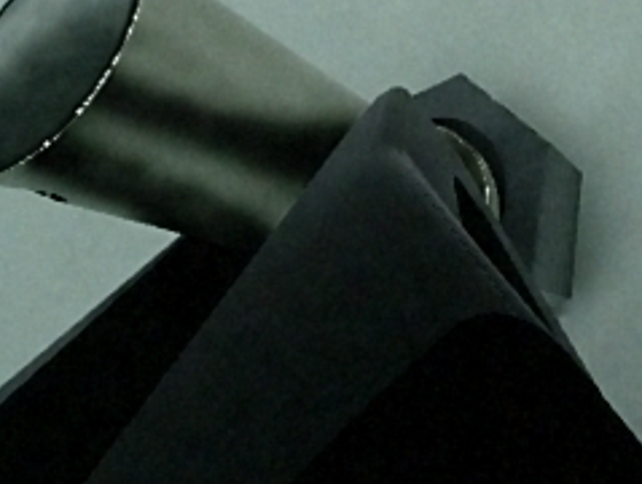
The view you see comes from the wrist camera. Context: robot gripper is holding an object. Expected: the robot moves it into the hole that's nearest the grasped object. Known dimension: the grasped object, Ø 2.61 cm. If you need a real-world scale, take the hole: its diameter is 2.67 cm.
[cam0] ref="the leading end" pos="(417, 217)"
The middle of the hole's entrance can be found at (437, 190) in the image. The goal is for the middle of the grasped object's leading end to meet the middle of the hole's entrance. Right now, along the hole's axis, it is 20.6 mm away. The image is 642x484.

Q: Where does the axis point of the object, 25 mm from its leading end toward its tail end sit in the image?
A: (325, 174)
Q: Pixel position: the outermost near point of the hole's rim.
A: (501, 218)
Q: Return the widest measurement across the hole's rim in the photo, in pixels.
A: 157
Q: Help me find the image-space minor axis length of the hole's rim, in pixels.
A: 131
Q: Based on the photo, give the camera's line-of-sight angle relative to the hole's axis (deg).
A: 27
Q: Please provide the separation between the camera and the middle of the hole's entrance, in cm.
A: 12.4 cm
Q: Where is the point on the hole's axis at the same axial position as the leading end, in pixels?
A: (383, 163)
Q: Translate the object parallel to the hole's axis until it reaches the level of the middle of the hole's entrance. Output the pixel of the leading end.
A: (470, 238)
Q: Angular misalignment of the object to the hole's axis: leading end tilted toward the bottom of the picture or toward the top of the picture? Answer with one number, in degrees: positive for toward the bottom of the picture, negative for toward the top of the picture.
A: 1
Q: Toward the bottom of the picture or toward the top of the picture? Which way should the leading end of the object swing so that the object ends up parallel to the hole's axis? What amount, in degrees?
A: 1° up
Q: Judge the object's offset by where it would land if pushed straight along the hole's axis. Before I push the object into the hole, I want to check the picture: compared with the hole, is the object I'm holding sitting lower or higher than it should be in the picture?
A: lower
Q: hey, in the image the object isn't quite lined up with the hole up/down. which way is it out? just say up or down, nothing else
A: down
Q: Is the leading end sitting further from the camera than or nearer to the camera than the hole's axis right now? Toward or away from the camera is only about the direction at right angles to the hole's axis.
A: Nearer
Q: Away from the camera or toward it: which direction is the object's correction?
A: Away from the camera.
